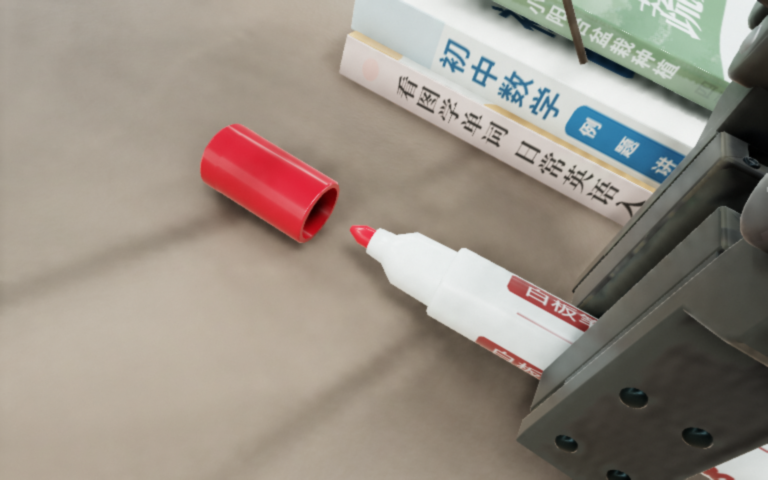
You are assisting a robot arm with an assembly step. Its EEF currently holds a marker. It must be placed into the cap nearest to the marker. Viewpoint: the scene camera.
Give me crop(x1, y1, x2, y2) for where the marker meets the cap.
crop(270, 100, 480, 310)
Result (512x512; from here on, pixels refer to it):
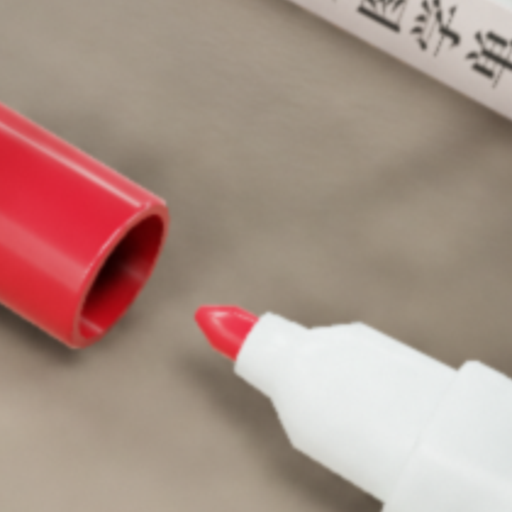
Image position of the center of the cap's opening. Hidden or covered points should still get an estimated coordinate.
(122, 276)
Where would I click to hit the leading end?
(198, 312)
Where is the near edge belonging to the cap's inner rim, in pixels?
(102, 264)
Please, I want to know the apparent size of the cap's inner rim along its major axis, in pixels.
143 px
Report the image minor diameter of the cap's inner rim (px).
44 px
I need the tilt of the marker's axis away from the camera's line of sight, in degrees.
73°
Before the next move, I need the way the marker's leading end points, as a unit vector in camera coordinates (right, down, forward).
[-0.85, -0.47, 0.22]
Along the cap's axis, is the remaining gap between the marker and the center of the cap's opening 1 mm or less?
No
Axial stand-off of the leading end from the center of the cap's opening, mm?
8.8 mm
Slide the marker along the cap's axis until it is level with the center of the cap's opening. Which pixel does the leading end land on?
(121, 265)
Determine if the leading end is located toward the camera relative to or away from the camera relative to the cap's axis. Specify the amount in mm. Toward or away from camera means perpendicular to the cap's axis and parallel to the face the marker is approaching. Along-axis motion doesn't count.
Toward, 2.0 mm
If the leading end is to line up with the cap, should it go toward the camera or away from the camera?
Away
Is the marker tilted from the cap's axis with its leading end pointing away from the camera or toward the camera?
Away
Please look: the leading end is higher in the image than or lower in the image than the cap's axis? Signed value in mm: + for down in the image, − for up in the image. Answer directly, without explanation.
-0.9
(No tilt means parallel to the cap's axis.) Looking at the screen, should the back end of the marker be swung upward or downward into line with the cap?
downward
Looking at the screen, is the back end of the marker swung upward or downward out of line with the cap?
upward
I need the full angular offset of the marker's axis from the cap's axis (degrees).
4°
